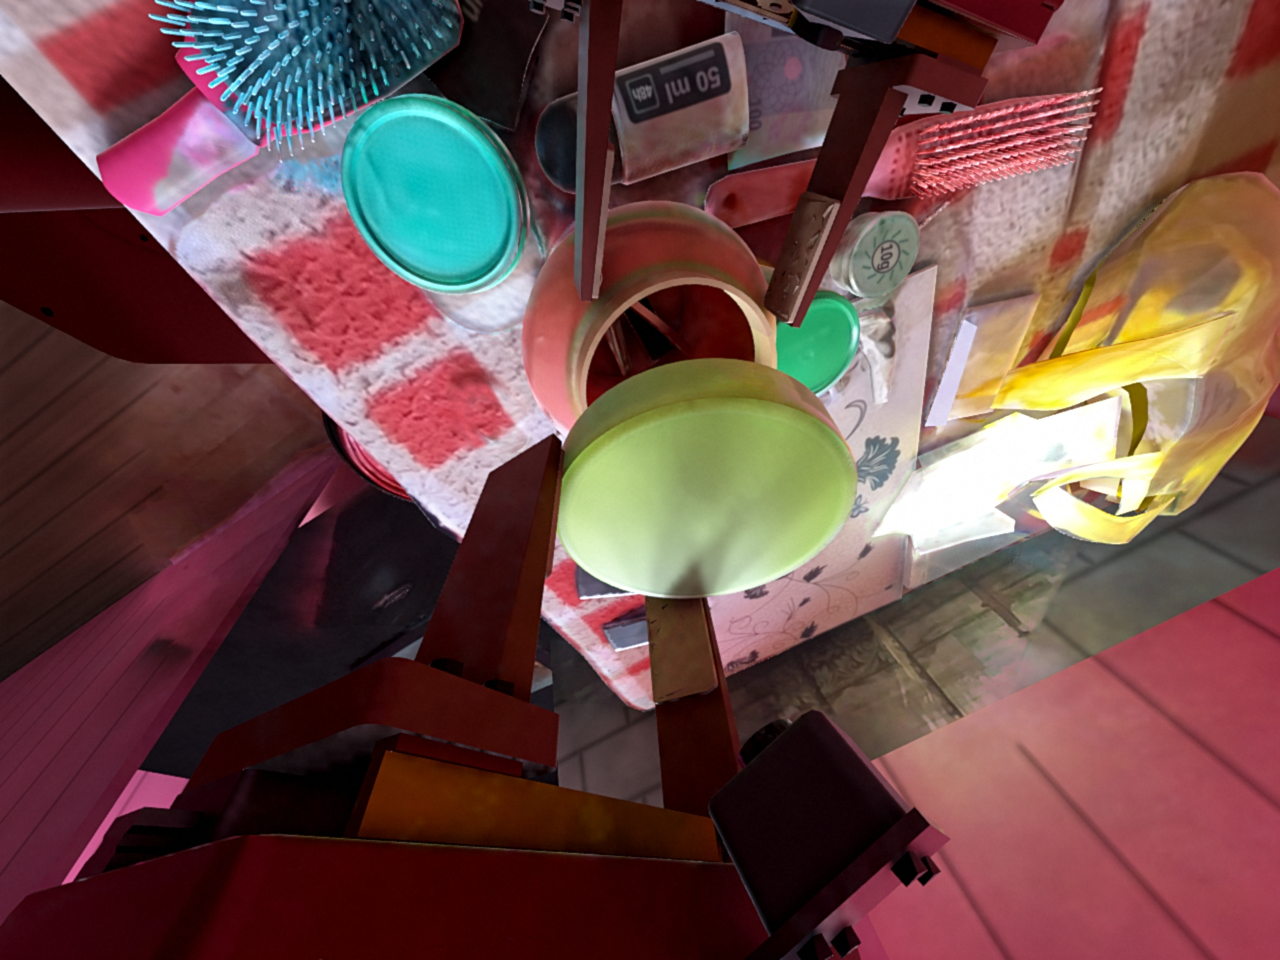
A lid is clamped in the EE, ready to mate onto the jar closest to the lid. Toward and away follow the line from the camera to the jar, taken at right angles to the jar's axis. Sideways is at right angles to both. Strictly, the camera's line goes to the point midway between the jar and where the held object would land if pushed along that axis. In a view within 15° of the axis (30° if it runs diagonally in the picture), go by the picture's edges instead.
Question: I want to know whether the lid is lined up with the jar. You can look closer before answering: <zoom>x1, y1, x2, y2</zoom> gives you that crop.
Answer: <zoom>400, 100, 940, 640</zoom>
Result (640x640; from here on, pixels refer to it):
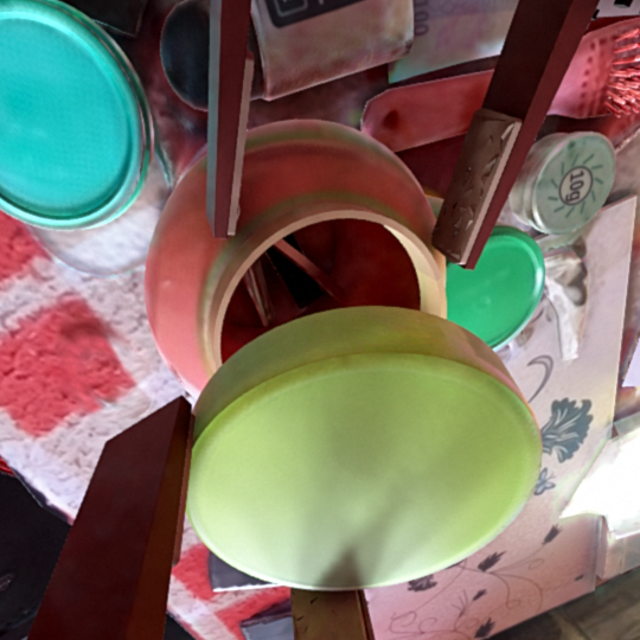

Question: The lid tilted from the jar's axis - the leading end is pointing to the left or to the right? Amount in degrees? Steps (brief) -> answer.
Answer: Leading end at (350, 455)
10 mm back along its center line: (355, 483)
If it were straight, that would be at (364, 478)
The difference has a component of 10.2 px to the left
At about 4.08 px/mm, that's 10.2 / 4.08 = 2.5 mm
Its back end leans asin(2.5 / 10) = 14° that way, so its leading end points to the right
So: Right, 14°

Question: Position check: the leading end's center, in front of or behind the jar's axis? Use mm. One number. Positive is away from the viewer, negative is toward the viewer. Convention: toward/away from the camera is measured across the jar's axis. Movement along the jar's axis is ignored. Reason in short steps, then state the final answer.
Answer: Leading end at (350, 455), jar at (334, 343)
Gap along the axis ≈ 44.7 mm
Pushed straight on, it lands at (304, 378)
Its miss has a component of 11.5 px away from the viewer
Scale that way ≈ 2.64 px/mm
Offset = 11.5 / 2.64 = 4.4 mm
So: +4.4

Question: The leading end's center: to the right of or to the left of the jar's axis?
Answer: Left
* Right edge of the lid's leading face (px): (513, 382)
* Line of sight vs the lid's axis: 46°
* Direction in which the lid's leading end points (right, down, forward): [-0.03, -0.70, 0.71]
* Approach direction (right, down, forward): [-0.23, -0.56, 0.79]
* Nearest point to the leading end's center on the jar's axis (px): (390, 412)
